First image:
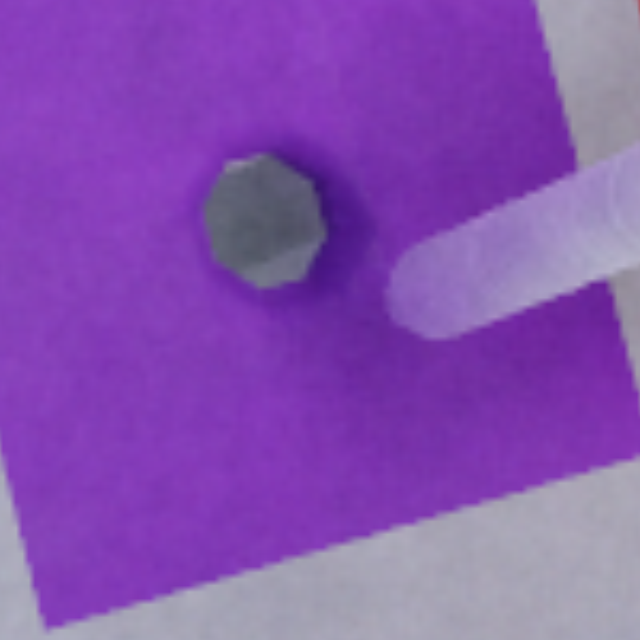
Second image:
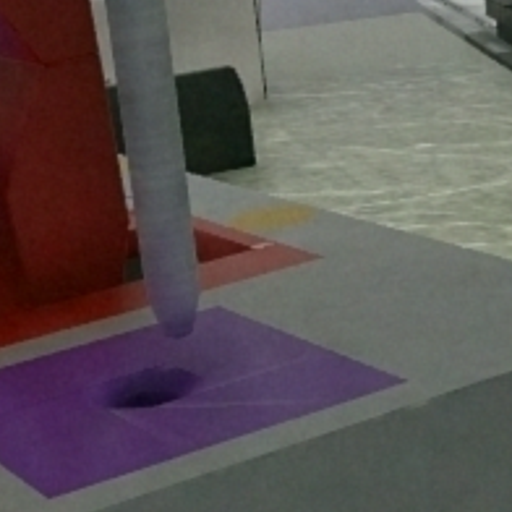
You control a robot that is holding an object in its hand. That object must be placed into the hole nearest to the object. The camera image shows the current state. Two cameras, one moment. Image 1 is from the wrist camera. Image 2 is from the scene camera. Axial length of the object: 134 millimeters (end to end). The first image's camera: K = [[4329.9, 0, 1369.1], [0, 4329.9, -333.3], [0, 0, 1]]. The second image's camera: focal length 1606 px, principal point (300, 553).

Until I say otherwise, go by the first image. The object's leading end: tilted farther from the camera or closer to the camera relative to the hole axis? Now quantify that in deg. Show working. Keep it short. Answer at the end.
If it were straight, the object would be seen about 25° from end-on
It's seen about 22° from end-on
Its tail end leans 25 - 22 = 3° closer to the camera, so its leading end points farther from the camera
Answer: 3° farther
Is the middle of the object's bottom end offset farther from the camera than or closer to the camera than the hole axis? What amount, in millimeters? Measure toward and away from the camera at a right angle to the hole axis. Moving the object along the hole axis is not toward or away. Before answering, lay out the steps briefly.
The first image: leading end at (409, 301), hole at (281, 214)
The second image: leading end at (178, 334), hole at (146, 388)
Let g be the gap along the axis, d the offset away from the first image's camera, and s the offset downward in the first image
s ≈ 6.7 mm
In the first image it looks 4.0 mm out along the axis: 0.41 g + 0.91 d - 0.03 s = 4.0
In the second image it looks 4.5 mm out along the axis: 0.95 g + 0.28 d + 0.17 s = 4.5
Solving: g = 2.5 mm, d = 3.5 mm
Answer: 3.5 mm farther
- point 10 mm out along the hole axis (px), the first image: (359, 179)
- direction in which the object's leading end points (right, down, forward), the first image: [-0.53, 0.27, 0.80]
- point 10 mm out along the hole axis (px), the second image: (128, 280)
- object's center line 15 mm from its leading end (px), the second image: (157, 175)
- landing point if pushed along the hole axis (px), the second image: (182, 360)
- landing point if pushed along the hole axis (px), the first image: (388, 309)
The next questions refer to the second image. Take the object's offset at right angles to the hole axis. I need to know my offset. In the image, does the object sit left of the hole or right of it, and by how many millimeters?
Right of it, 3.7 mm
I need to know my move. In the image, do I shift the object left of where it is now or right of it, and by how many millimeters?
Left of it, 3.7 mm
